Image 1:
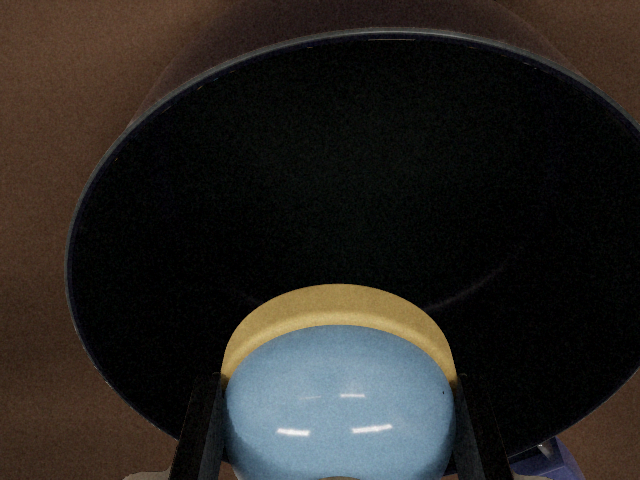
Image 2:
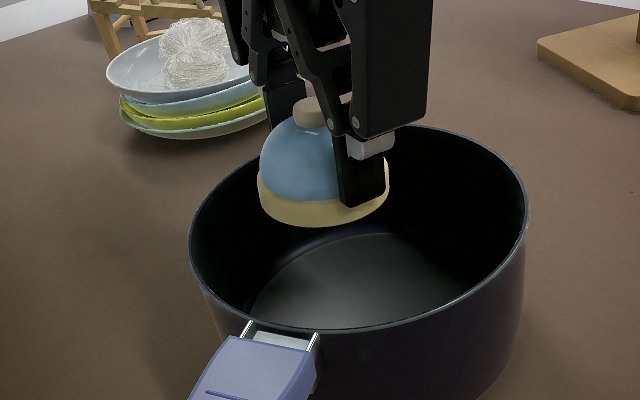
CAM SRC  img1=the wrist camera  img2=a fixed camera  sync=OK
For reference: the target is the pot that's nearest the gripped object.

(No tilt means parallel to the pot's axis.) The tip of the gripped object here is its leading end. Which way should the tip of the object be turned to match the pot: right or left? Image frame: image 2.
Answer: Right
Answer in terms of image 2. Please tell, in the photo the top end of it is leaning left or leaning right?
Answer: right
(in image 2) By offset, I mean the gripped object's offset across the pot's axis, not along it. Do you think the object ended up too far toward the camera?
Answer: No
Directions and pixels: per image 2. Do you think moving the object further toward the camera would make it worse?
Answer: No
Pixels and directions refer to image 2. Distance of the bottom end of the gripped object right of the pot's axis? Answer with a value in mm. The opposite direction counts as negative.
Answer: -12
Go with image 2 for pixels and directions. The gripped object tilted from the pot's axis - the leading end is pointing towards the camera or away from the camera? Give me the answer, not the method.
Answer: Towards
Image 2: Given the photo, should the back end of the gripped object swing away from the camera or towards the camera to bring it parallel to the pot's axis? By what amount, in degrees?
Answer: Towards, 3°
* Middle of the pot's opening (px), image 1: (369,329)
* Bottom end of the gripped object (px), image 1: (337,372)
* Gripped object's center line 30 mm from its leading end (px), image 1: (338,465)
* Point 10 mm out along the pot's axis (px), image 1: (371,356)
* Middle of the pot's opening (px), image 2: (351,205)
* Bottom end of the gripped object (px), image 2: (324,191)
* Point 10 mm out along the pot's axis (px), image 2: (348,188)
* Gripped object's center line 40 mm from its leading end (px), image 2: (315,118)
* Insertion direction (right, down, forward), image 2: [0.17, 0.81, 0.56]
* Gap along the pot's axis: 8 mm
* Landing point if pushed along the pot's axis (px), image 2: (327,204)
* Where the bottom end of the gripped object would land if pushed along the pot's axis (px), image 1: (336,350)
